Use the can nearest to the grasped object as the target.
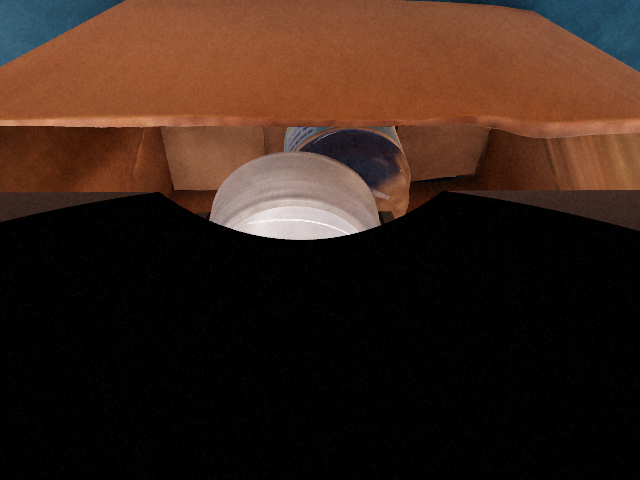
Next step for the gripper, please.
Tilt the grasped object's rear end 3 degrees away from the camera, pivoting on its leading end. Move the grasped object 26.4 mm right and 18.7 mm away from the camera. Then slide it straight on.
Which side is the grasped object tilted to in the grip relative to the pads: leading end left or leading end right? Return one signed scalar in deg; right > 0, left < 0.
0
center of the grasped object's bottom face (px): [295, 224]
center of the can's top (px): [349, 205]
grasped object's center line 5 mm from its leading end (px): [295, 231]
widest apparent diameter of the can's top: 120 px
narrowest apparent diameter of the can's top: 91 px
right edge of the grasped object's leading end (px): [377, 216]
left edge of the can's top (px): [290, 211]
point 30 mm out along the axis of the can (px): [356, 246]
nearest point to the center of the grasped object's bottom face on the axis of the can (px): [356, 248]
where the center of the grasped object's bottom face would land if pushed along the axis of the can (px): [295, 181]
